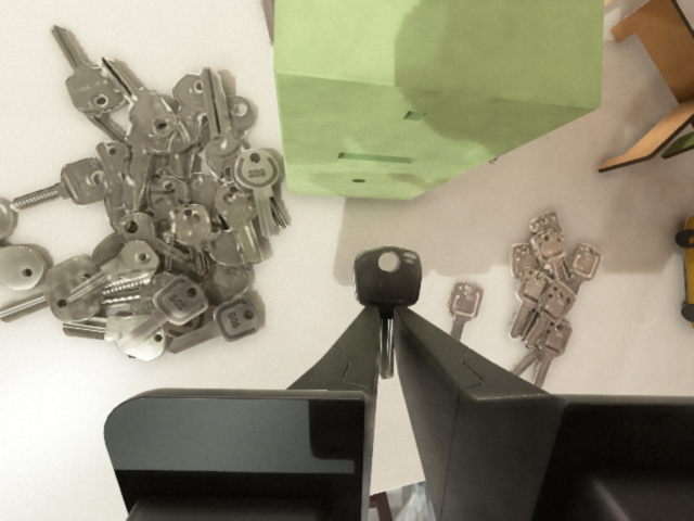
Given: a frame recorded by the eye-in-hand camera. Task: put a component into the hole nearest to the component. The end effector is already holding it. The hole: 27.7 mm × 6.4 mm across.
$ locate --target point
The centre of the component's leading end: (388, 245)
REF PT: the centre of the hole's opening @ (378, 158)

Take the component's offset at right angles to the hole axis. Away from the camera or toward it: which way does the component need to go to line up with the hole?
away
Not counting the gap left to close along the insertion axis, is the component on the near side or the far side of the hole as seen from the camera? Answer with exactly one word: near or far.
near
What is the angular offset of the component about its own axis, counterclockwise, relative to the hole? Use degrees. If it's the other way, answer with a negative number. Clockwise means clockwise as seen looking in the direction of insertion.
9
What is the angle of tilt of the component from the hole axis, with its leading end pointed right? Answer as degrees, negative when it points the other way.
0
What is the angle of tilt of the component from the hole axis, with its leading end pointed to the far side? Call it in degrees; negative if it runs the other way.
-6
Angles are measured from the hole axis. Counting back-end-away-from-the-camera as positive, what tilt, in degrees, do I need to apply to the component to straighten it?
-6 degrees
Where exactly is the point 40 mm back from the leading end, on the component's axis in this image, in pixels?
(385, 360)
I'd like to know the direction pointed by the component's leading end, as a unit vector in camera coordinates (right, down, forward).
[0.01, -0.99, -0.11]
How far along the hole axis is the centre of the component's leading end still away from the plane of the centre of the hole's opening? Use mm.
30 mm
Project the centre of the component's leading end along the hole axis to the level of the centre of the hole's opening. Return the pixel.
(390, 155)
